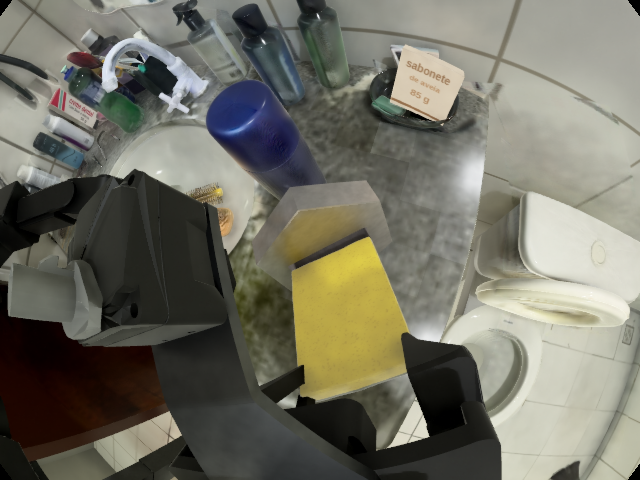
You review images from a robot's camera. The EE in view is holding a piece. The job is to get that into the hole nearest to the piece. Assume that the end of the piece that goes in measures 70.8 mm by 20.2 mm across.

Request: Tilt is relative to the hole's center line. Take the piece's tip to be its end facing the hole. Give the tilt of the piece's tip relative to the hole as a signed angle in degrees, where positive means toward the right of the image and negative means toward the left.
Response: +6.4°
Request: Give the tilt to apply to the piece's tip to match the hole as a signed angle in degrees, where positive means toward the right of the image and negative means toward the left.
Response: -6.4°
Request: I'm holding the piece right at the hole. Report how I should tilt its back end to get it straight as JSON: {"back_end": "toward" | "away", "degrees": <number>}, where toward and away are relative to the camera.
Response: {"back_end": "away", "degrees": 15.8}
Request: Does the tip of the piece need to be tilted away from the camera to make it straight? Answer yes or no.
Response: no
